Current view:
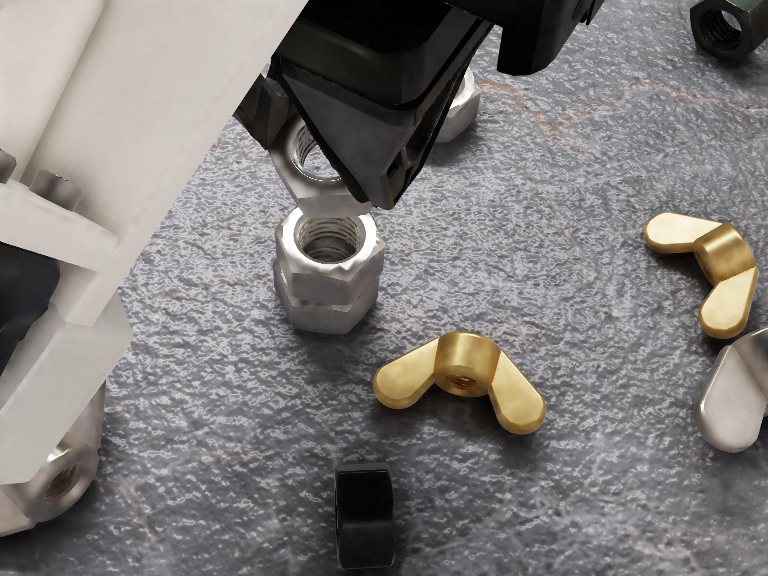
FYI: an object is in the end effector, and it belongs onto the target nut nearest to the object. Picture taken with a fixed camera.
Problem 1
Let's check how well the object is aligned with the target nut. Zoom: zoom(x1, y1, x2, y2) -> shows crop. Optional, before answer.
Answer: zoom(220, 90, 480, 350)
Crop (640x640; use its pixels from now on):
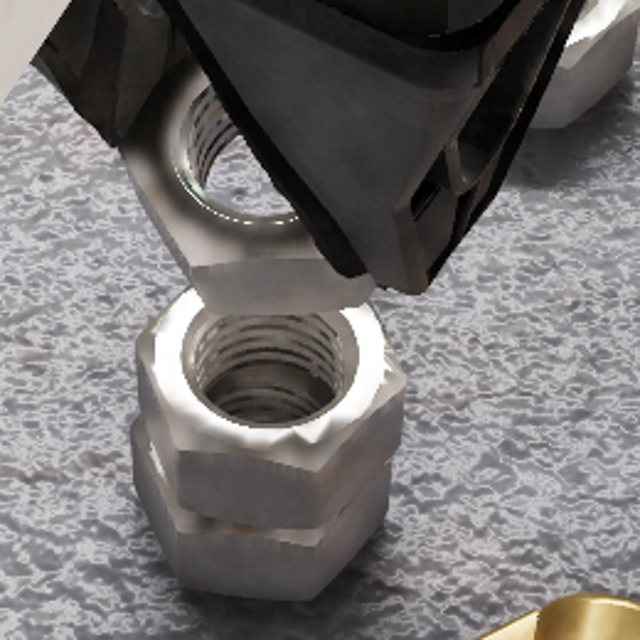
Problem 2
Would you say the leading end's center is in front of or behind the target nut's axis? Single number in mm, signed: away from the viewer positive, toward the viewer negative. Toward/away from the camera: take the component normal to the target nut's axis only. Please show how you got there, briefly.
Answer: Leading end at [288, 197], target nut at [270, 355]
Gap along the axis ≈ 20.7 mm
Pushed straight on, it lands at [285, 332]
Its miss has a component of 23.4 px away from the viewer
Scale that way ≈ 8.41 px/mm
Offset = 23.4 / 8.41 = 2.8 mm
Answer: 2.8
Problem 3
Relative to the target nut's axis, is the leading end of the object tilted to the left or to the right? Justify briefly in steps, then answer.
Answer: Leading end at [288, 197]
10 mm back along its center line: [273, 147]
If it were straight, that would be at [289, 125]
The difference has a component of 15.8 px to the left
At about 11.5 px/mm, that's 15.8 / 11.5 = 1.4 mm
Its tail end leans asin(1.4 / 10) = 8° that way, so its leading end points to the right
Answer: Right
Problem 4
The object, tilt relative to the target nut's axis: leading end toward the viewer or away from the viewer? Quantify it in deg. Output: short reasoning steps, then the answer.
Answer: If it were straight, the object would be seen about 39° from end-on
It's seen about 27° from end-on
Its tail end leans 39 - 27 = 12° toward the viewer, so its leading end points away from the viewer
Answer: Away, 12°
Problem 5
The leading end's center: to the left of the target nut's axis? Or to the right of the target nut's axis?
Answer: Right
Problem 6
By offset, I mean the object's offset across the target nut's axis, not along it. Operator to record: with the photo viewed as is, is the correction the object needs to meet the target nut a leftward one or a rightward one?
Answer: Leftward
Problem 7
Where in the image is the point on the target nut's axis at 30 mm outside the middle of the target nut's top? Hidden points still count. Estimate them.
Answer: [272, 155]
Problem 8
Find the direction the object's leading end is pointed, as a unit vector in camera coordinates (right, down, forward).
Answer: [0.09, 0.33, 0.94]
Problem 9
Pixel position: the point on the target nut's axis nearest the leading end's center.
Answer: [272, 221]
